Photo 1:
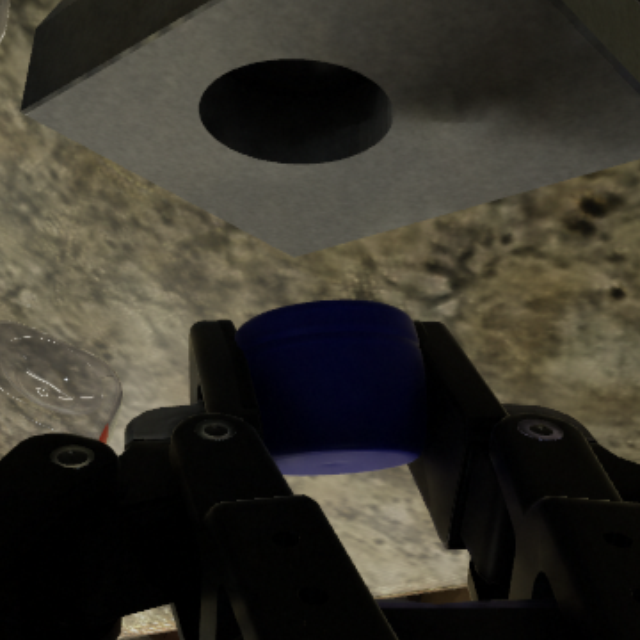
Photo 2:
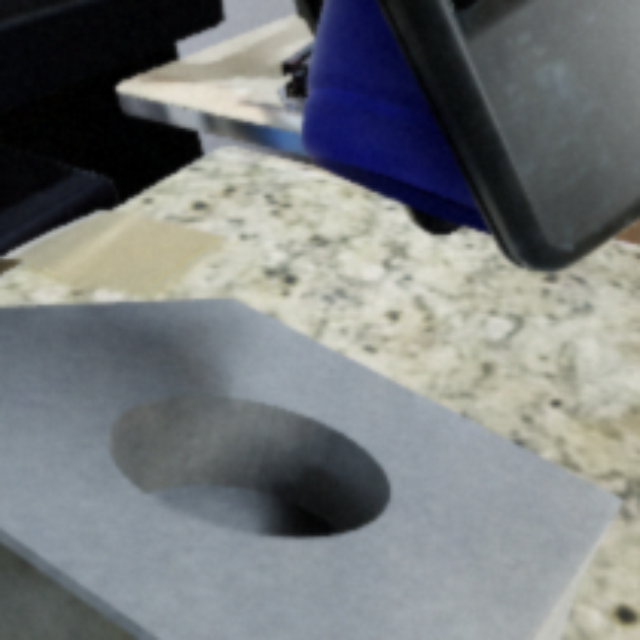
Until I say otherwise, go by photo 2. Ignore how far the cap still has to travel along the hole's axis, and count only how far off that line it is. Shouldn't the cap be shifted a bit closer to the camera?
Yes
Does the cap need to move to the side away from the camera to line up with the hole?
No
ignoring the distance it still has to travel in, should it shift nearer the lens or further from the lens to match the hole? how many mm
nearer the lens, 10.9 mm
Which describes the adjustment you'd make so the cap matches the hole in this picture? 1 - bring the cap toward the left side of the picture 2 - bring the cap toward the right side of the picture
1
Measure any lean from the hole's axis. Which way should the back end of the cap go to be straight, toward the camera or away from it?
Toward the camera, by 9°.
